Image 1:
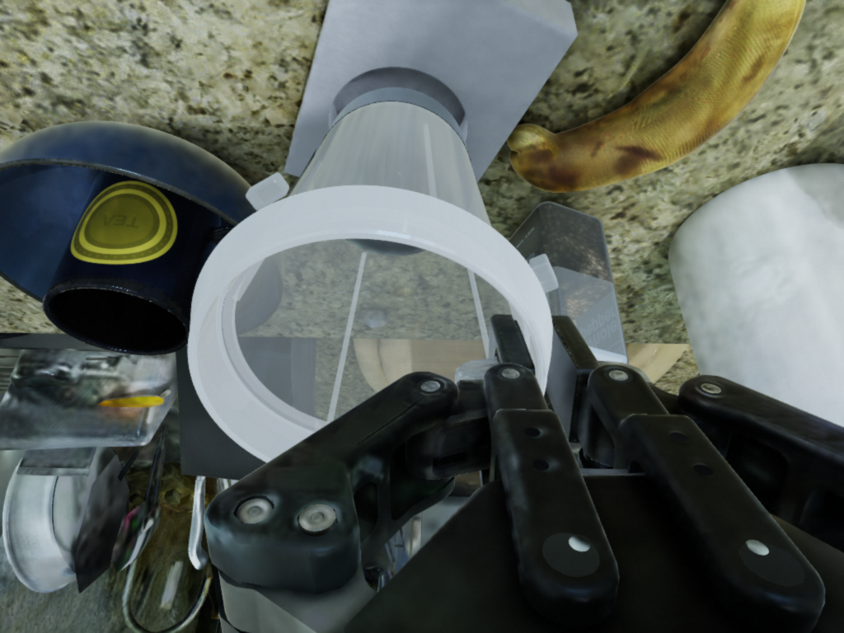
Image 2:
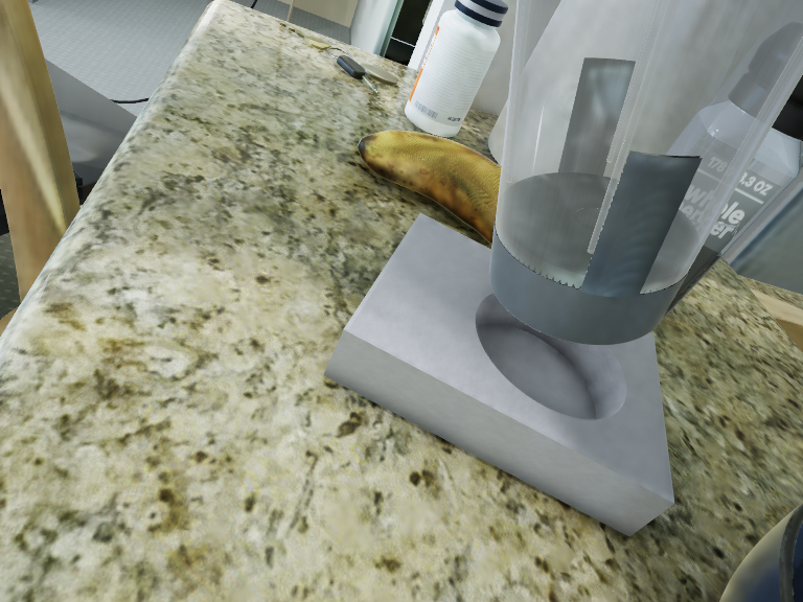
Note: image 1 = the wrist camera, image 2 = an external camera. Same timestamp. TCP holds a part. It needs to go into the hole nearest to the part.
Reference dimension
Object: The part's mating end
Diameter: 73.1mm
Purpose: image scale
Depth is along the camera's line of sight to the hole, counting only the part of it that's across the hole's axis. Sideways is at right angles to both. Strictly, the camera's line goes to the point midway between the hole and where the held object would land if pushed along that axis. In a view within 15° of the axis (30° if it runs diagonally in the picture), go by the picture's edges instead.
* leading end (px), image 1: x=396, y=159
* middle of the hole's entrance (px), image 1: x=398, y=130
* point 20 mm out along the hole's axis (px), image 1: x=396, y=155
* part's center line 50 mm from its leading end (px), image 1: x=391, y=205
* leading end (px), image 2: x=574, y=285
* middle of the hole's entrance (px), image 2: x=551, y=348
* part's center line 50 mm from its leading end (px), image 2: x=608, y=176
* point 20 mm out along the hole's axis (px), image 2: x=575, y=318
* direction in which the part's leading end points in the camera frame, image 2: [-0.04, 0.75, 0.66]
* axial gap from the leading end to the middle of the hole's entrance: 35.0 mm
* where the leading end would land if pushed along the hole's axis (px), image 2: x=531, y=341
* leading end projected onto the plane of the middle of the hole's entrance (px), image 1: x=400, y=115
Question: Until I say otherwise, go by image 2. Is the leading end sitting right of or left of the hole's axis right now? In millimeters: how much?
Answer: left, 8.7 mm
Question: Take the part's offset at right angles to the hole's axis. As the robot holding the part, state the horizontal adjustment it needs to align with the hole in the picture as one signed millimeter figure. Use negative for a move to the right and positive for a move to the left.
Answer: -8.7 mm
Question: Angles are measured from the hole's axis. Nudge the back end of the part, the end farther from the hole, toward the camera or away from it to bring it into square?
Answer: Away from it
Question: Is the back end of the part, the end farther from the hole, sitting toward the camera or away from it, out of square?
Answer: Toward the camera
